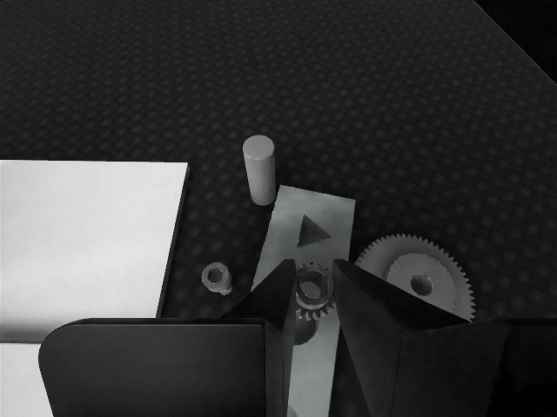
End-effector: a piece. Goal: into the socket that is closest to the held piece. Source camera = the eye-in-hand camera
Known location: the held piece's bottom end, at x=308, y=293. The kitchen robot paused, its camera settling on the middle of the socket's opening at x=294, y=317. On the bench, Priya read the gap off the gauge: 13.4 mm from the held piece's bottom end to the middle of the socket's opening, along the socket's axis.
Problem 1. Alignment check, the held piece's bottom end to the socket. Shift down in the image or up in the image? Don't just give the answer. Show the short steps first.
Leading end at x=308, y=293, socket at x=294, y=317
Gap along the axis ≈ 13.4 mm
Pushed straight in, it lands at x=305, y=298
Its miss has a component of 18.8 px up in the image
Scale that way ≈ 2.19 px/mm
Offset = 18.8 / 2.19 = 8.6 mm
Answer: Down
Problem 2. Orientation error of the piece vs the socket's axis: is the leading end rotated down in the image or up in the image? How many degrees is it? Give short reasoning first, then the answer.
Leading end at x=308, y=293
20 mm back along its center line: x=314, y=284
If it were straight, that would be at x=313, y=283
The difference has a component of 1.2 px down in the image
At about 2.68 px/mm, that's 1.2 / 2.68 = 0.4 mm
Its tail end leans asin(0.4 / 20) = 1° that way, so its leading end points up in the image
Answer: Up, 1°
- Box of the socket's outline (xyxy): [269, 291, 319, 345]
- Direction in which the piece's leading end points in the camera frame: [-0.01, 0.44, 0.90]
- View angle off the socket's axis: 7°
